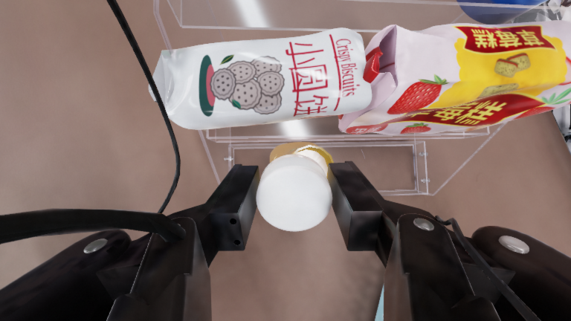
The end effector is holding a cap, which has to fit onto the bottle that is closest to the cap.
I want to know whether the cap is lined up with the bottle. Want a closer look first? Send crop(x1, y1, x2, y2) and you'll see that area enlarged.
crop(230, 110, 380, 260)
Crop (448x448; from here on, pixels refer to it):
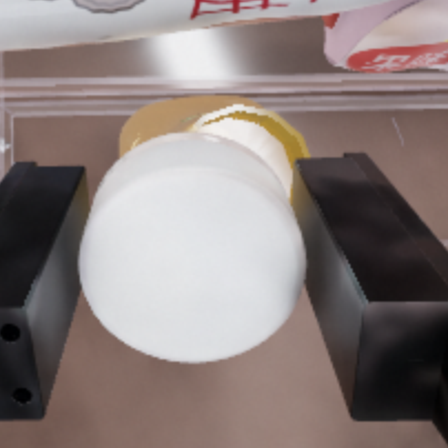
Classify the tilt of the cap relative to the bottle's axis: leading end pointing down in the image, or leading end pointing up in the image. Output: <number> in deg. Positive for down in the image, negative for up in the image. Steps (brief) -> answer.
Leading end at [190, 225]
10 mm back along its center line: [191, 252]
If it were straight, that would be at [196, 229]
The difference has a component of 23.3 px down in the image
At about 5.67 px/mm, that's 23.3 / 5.67 = 4.1 mm
Its tail end leans asin(4.1 / 10) = 24° that way, so its leading end points up in the image
=> -24
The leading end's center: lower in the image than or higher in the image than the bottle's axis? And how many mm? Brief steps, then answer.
Leading end at [190, 225], bottle at [243, 177]
Gap along the axis ≈ 13.3 mm
Pushed straight on, it lands at [184, 221]
Its miss has a component of 43.3 px down in the image
Scale that way ≈ 4.5 px/mm
Offset = 43.3 / 4.5 = 9.6 mm
=> lower, 9.6 mm
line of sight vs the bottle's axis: 12 deg
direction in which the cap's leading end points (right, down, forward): [0.03, -0.35, 0.94]
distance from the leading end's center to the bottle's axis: 16.4 mm
